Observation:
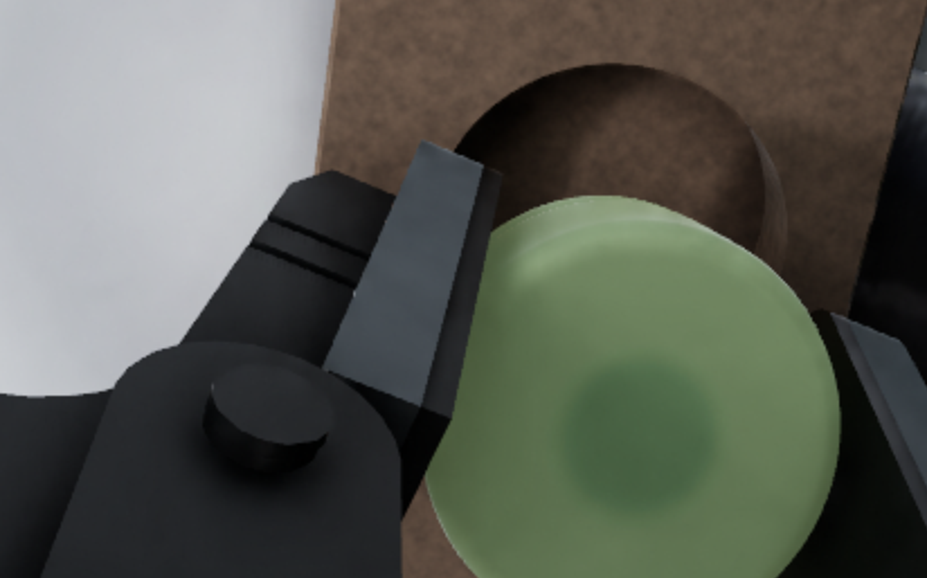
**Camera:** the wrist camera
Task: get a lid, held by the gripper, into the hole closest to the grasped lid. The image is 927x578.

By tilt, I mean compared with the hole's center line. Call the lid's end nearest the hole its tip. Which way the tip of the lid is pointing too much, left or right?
It points too much to the left.

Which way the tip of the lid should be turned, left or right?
It should be turned to the right.

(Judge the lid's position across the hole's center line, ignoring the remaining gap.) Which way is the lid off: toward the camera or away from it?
Away from the camera, 4.3 mm.

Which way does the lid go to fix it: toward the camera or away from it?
Toward the camera, 4.3 mm.

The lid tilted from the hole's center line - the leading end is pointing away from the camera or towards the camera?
away
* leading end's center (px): (598, 374)
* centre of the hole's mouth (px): (609, 240)
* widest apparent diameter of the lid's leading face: 361 px
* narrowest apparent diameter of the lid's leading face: 347 px
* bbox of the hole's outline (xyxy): [430, 65, 786, 401]
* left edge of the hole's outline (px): (432, 269)
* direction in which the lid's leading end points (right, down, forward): [-0.14, -0.05, 0.99]
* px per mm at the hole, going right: 10.4
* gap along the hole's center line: 19.0 mm
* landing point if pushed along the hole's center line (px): (587, 285)
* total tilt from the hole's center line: 14°
